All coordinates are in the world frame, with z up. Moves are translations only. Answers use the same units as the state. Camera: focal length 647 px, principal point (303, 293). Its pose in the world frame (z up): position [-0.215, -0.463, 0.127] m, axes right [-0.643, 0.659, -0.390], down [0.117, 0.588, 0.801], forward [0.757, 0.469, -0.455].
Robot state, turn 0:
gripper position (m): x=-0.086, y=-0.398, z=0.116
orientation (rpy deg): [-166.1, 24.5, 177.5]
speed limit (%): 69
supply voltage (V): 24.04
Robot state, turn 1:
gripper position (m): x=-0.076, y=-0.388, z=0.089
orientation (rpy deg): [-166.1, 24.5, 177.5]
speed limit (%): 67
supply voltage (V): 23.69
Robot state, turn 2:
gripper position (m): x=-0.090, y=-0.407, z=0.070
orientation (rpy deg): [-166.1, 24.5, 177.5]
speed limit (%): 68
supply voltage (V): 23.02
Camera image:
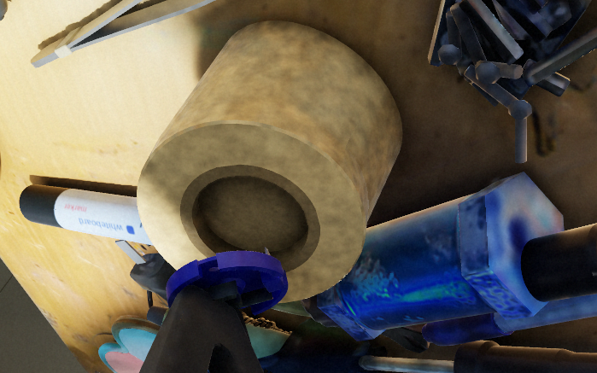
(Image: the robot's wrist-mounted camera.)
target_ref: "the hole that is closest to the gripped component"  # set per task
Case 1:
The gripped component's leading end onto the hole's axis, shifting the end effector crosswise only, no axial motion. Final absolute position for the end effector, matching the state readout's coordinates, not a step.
x=-0.090, y=-0.403, z=0.070

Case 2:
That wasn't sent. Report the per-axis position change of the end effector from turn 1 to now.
x=-0.014, y=-0.019, z=-0.019
